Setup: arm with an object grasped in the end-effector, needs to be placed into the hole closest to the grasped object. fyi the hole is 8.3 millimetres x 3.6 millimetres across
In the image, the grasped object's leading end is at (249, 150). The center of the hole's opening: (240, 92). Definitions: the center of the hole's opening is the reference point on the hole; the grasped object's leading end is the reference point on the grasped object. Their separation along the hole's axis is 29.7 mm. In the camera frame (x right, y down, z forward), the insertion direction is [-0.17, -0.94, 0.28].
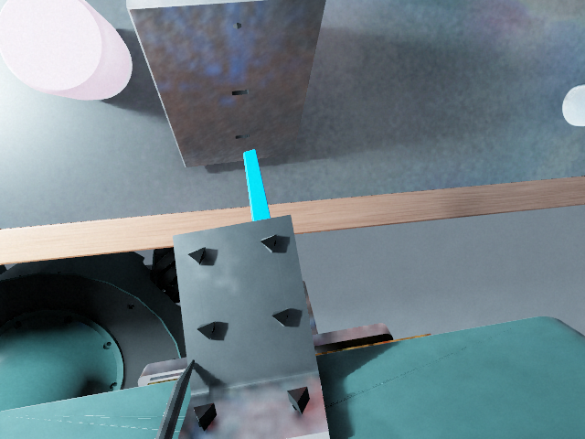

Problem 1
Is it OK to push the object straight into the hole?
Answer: Not yet. Tilt the object's back end 6 deg closer to the camera, pivoting on its leading end. Roll it 9 deg counterclockwise, as seen from its back end. Move the object 3.7 mm closer to the camera. Then push it straight in.
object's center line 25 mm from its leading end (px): (258, 200)
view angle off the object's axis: 69 deg
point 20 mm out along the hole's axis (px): (246, 128)
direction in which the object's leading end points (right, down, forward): [-0.19, -0.97, 0.18]
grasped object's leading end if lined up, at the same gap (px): (249, 146)
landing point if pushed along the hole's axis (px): (240, 97)
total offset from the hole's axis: 3.7 mm
